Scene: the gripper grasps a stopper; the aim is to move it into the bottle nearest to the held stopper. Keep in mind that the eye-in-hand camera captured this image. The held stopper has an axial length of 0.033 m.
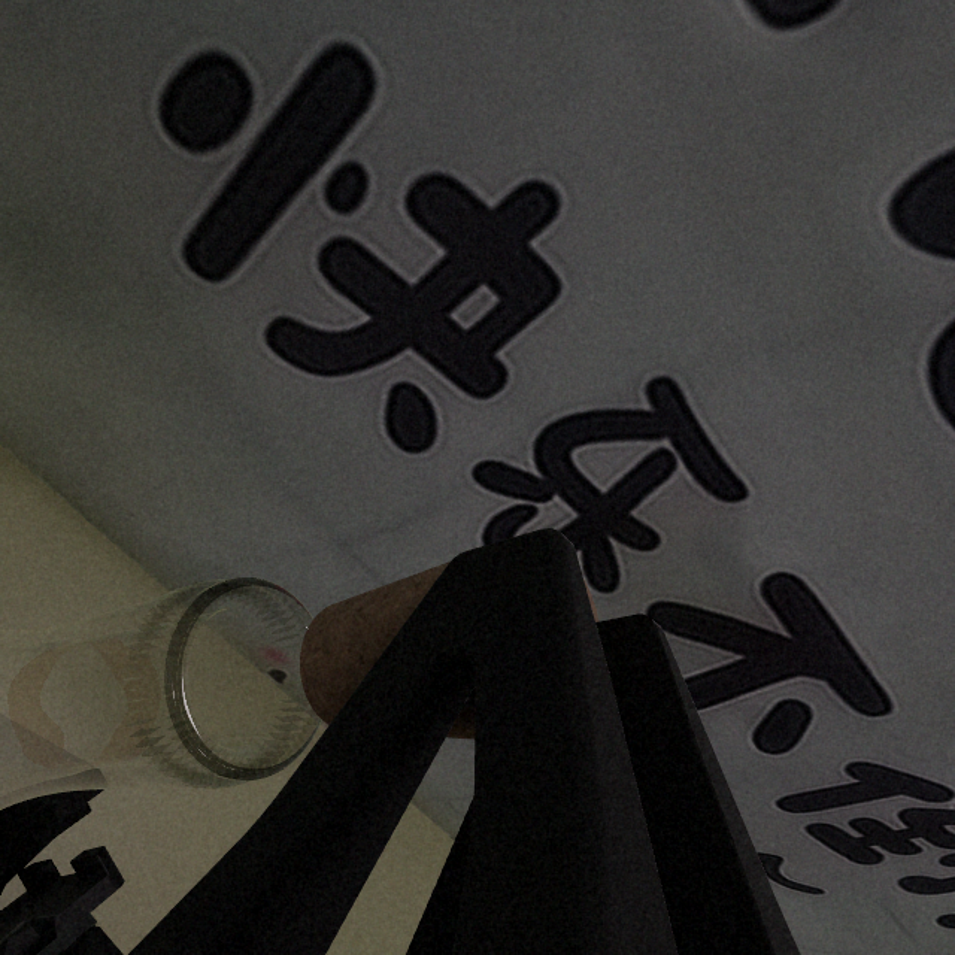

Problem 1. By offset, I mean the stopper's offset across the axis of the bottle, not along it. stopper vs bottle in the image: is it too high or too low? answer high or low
low
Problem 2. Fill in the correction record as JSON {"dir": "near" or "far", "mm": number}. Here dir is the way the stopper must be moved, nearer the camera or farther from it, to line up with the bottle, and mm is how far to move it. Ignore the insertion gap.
{"dir": "near", "mm": 3.7}
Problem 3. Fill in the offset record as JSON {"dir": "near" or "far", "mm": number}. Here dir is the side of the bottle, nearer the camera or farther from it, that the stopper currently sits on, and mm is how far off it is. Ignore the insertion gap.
{"dir": "far", "mm": 3.7}
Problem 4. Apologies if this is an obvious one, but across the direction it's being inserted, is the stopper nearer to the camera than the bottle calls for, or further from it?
further
